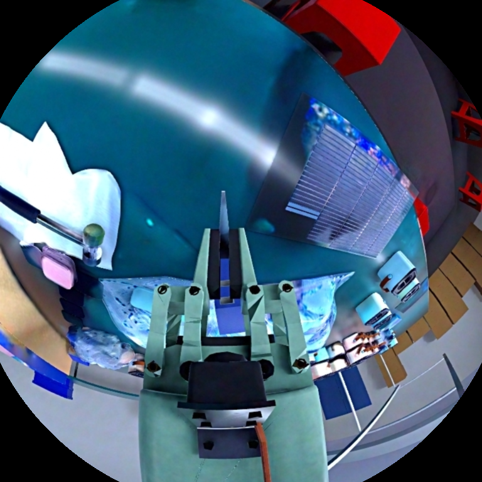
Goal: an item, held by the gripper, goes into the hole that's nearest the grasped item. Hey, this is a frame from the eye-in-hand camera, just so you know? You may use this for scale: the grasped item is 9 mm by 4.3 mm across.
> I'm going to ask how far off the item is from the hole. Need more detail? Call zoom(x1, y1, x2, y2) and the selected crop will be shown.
zoom(180, 210, 280, 310)
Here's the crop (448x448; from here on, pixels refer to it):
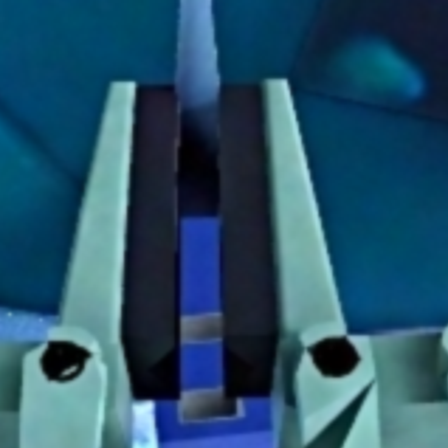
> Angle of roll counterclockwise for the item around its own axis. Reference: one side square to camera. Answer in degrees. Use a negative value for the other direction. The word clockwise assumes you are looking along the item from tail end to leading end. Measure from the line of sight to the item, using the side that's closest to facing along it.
-1
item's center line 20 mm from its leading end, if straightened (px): (197, 130)
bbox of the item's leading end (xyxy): [180, 204, 222, 218]
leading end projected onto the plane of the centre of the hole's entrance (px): (207, 334)
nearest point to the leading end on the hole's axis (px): (191, 205)
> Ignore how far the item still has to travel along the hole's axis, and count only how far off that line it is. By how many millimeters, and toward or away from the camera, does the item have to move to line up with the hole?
1.8 mm away from the camera.
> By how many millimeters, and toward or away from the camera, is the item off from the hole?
1.8 mm toward the camera.
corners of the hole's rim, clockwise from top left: (172, 319), (223, 314), (227, 338), (174, 343)
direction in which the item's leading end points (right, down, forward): [-0.03, 0.79, 0.61]
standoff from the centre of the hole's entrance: 38.2 mm
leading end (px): (200, 211)
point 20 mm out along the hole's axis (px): (195, 269)
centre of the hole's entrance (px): (199, 328)
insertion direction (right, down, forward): [-0.02, 0.79, 0.61]
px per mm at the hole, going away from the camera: 3.3
